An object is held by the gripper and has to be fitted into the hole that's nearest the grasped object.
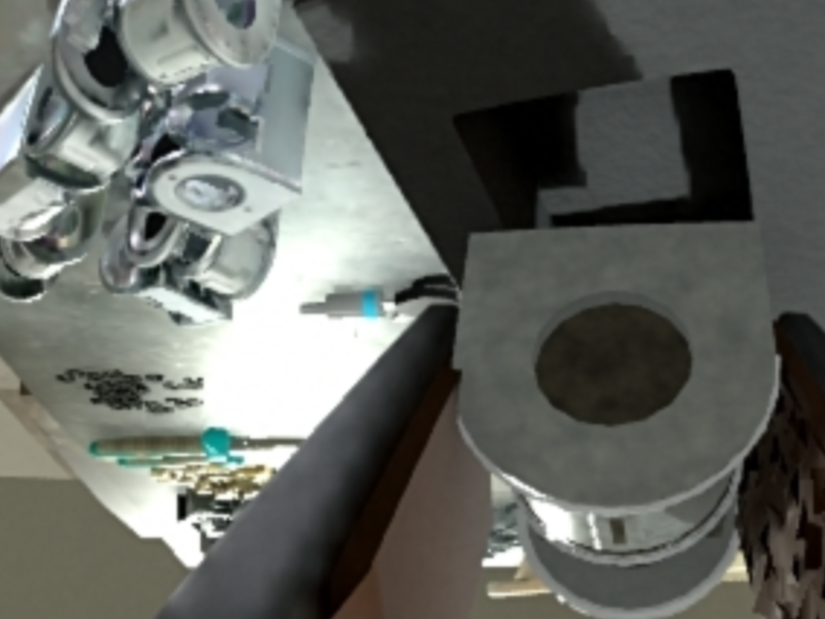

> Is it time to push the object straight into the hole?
No. Twist the object 9° counterclockwise, as seen from its rear end. Then guide it straight in.

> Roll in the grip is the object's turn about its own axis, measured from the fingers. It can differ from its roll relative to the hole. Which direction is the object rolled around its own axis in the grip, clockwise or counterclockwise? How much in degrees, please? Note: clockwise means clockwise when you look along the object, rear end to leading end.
5° counterclockwise
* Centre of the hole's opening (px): (624, 211)
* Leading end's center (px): (623, 333)
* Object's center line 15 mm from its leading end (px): (624, 450)
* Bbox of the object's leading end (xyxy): [470, 221, 758, 415]
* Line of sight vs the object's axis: 55°
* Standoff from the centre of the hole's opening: 19 mm
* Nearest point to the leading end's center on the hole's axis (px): (622, 332)
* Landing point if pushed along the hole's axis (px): (626, 212)
